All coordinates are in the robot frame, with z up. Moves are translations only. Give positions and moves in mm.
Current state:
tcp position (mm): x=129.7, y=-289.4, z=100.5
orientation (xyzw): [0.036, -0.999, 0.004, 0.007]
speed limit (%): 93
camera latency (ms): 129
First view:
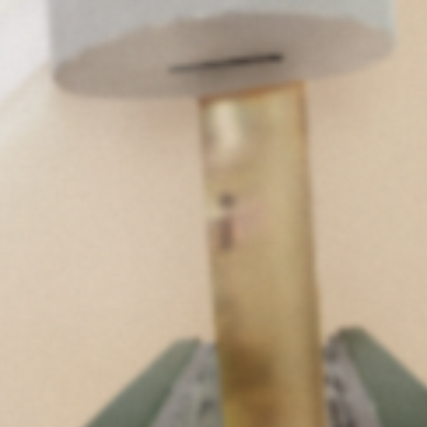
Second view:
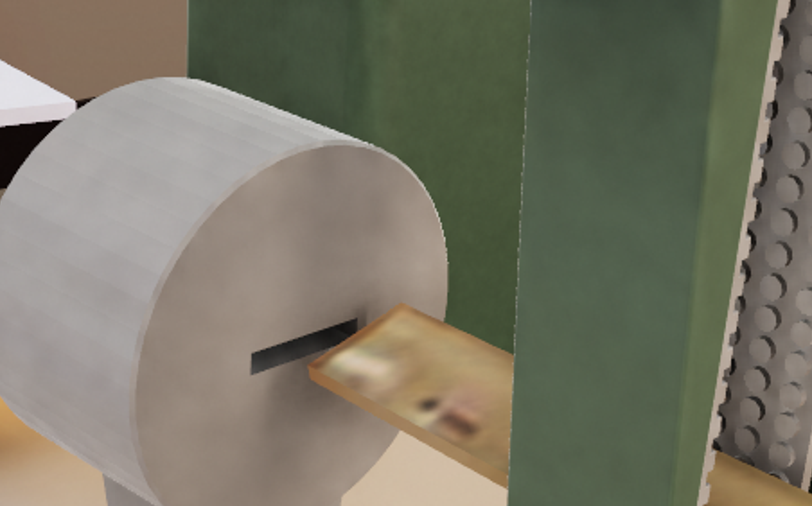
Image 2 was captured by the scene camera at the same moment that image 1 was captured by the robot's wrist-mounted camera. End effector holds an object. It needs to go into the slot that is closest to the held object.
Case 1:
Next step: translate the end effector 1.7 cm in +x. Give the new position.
x=146.7, y=-289.4, z=100.5
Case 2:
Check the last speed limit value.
93%
